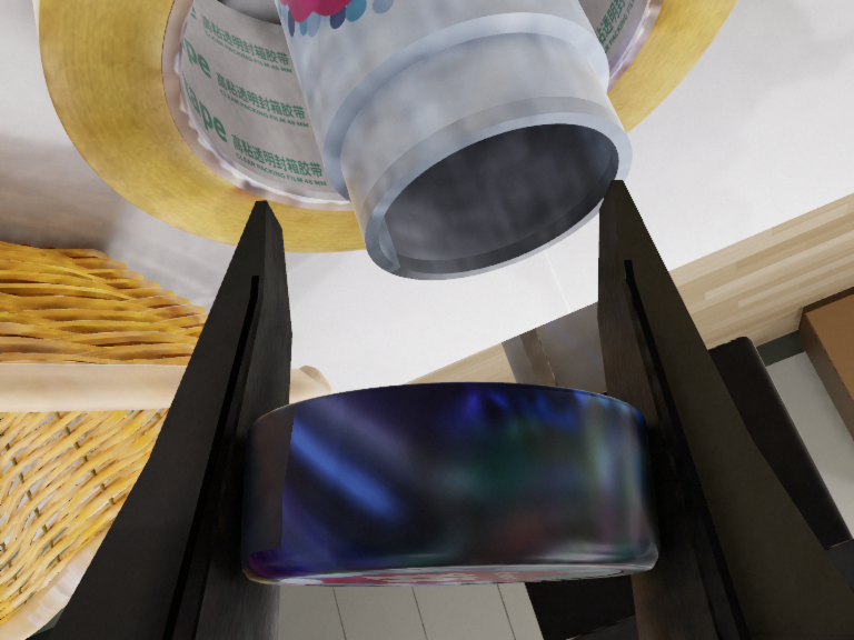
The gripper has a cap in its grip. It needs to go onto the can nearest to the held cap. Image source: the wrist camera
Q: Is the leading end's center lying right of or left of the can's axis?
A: Left
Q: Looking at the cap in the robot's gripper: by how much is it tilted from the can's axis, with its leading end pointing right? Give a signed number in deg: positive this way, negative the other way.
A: +15.9
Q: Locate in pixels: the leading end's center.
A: (445,435)
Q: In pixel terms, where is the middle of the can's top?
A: (499,208)
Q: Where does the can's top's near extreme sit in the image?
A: (483,128)
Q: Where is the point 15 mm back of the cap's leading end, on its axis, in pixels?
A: (449,558)
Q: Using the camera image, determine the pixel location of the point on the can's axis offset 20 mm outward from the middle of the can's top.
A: (549,331)
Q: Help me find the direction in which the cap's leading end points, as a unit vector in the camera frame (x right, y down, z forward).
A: [-0.03, -0.93, 0.36]
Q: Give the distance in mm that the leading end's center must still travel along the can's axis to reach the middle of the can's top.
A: 29.2 mm
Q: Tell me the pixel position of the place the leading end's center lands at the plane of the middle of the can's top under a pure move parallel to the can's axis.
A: (382,242)
